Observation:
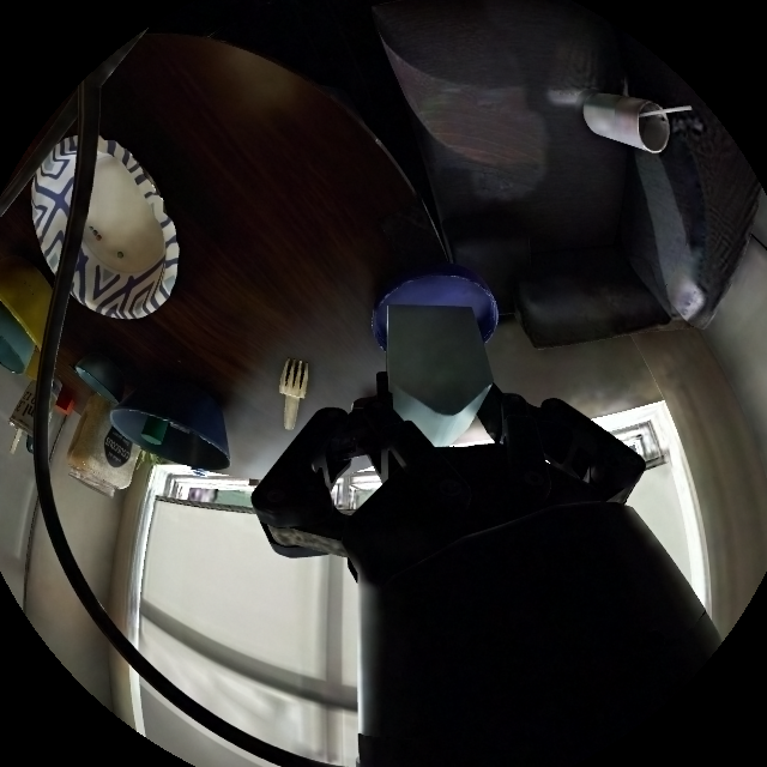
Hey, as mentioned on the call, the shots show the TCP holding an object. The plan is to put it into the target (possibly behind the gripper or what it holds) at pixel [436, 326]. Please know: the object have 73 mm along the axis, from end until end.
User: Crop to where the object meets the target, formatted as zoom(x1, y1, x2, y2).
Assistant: zoom(280, 200, 590, 510)
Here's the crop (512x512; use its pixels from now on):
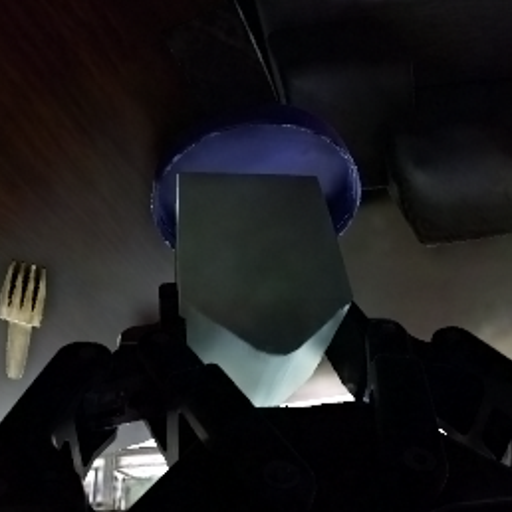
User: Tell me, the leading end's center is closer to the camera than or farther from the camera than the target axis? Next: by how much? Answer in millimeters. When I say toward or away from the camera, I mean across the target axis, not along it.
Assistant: 15.1 mm closer
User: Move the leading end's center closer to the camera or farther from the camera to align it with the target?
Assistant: farther
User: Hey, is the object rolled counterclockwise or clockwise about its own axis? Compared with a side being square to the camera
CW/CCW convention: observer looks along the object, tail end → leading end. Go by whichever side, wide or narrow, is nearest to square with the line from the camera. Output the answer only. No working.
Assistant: clockwise
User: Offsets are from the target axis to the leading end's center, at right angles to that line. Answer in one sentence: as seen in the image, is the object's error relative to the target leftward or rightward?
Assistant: Its error is leftward.
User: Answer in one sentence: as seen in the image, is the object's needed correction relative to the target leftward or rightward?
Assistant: Its needed correction is rightward.
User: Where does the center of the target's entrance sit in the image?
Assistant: [257, 207]
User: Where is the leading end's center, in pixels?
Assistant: [240, 221]
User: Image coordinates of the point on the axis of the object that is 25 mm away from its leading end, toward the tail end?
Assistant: [248, 271]
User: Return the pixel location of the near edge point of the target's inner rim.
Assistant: [245, 123]
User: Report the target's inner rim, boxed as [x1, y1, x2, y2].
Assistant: [155, 123, 356, 271]
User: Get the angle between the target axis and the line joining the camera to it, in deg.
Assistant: 44
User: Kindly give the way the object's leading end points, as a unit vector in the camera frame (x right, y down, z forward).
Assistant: [-0.02, -0.82, 0.57]
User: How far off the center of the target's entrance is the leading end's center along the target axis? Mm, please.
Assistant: 21.7 mm
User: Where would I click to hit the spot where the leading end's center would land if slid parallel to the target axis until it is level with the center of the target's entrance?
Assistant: [235, 185]
